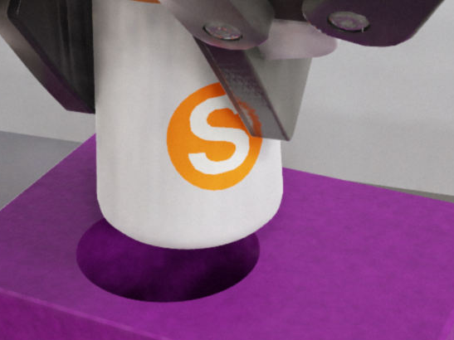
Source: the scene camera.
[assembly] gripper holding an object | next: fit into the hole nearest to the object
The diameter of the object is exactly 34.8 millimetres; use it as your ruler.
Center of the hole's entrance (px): x=167, y=248
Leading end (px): x=190, y=205
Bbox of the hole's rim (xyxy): [76, 201, 259, 301]
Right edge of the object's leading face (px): x=278, y=201
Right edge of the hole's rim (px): x=259, y=245
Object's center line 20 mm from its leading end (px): x=186, y=110
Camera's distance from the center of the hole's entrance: 21.3 cm
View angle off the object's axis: 59°
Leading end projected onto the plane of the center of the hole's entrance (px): x=191, y=246
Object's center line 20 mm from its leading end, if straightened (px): x=187, y=110
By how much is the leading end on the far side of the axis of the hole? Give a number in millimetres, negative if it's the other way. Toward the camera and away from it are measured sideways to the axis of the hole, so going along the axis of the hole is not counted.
0.4
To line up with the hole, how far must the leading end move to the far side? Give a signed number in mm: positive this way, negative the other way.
-0.4
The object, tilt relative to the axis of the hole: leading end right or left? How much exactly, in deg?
0°
